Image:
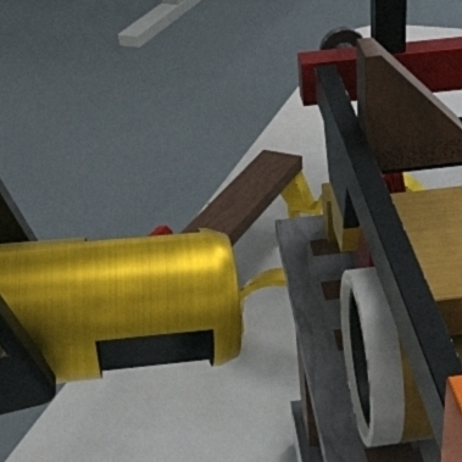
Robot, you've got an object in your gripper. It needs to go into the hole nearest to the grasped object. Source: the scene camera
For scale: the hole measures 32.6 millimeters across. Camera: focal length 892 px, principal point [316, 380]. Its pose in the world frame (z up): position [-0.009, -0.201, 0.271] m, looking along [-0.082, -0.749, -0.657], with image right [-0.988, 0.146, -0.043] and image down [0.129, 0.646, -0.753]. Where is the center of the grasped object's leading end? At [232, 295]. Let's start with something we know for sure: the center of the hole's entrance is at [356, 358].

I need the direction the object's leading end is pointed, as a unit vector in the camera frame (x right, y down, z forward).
[0.97, -0.11, 0.20]

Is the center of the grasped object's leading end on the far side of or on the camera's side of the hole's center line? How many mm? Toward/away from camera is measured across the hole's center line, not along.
Hard to tell from this view: somewhere between 2.0 mm to the camera's side and 8.0 mm to the far side. A closer look or another angle would help.

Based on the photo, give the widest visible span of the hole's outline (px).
151 px

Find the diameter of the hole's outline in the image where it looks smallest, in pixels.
18 px

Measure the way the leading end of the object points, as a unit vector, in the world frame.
[-0.99, -0.08, -0.09]

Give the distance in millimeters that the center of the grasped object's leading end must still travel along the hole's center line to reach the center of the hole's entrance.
26.3 mm

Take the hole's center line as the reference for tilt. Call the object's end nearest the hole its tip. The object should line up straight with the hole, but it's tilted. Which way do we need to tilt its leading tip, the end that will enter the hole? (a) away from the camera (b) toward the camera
b

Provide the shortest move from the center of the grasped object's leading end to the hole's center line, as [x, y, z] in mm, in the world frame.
[-0.2, 15.4, -11.2]

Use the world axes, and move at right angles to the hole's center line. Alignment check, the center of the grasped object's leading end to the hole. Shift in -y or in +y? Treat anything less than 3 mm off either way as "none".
+y

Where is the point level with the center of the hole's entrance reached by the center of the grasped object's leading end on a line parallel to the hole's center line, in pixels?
[343, 280]

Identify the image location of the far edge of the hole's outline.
[347, 356]

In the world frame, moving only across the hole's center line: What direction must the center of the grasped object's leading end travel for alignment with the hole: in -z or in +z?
-z
